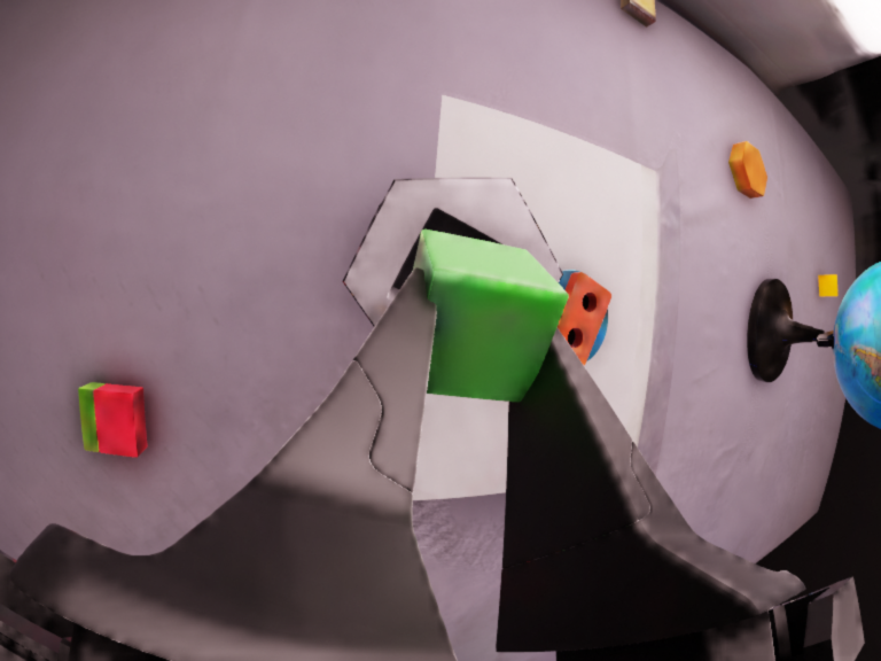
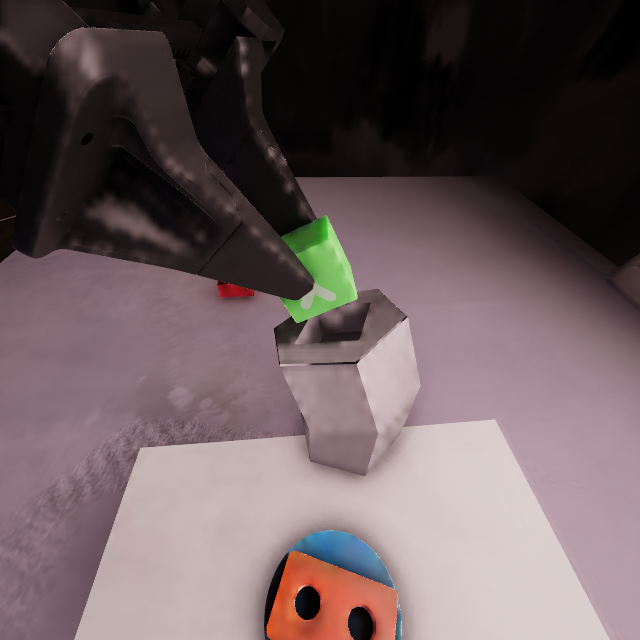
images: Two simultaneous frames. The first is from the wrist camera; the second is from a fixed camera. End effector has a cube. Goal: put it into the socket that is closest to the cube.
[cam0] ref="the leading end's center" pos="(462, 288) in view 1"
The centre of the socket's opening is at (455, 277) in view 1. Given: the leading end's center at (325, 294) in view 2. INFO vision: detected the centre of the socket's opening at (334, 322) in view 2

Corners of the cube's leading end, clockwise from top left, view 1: (421, 227), (527, 249), (497, 341), (399, 327)
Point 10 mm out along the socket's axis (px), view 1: (458, 285)
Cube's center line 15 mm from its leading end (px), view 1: (474, 316)
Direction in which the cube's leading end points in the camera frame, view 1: [-0.12, -0.49, 0.86]
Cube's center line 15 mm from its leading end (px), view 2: (309, 266)
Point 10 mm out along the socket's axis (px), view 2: (327, 303)
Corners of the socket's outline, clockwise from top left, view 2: (314, 308), (371, 302), (359, 340), (294, 344)
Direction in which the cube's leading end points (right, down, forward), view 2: [0.43, 0.72, 0.54]
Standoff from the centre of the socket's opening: 14.9 mm
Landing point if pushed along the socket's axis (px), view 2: (334, 322)
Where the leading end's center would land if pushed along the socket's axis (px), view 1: (457, 276)

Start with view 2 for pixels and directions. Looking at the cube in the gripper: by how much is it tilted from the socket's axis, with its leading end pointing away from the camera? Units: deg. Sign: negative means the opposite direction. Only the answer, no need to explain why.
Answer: +5

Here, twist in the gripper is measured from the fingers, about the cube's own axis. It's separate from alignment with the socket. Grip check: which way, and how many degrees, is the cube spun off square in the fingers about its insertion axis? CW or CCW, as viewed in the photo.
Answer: CCW 13°

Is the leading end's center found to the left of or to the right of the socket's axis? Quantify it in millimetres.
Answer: Right, 0.3 mm

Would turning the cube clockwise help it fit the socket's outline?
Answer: Yes.

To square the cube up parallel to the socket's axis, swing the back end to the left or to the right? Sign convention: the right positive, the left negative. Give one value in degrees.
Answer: +9

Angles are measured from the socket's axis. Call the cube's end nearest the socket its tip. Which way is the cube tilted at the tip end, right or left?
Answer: Right

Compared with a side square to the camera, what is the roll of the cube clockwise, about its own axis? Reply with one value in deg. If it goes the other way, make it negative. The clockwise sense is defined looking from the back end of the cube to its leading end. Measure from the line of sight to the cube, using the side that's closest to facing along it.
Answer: +13

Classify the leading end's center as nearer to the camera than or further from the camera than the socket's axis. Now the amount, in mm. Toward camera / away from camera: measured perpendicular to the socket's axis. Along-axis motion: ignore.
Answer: Nearer, 0.5 mm
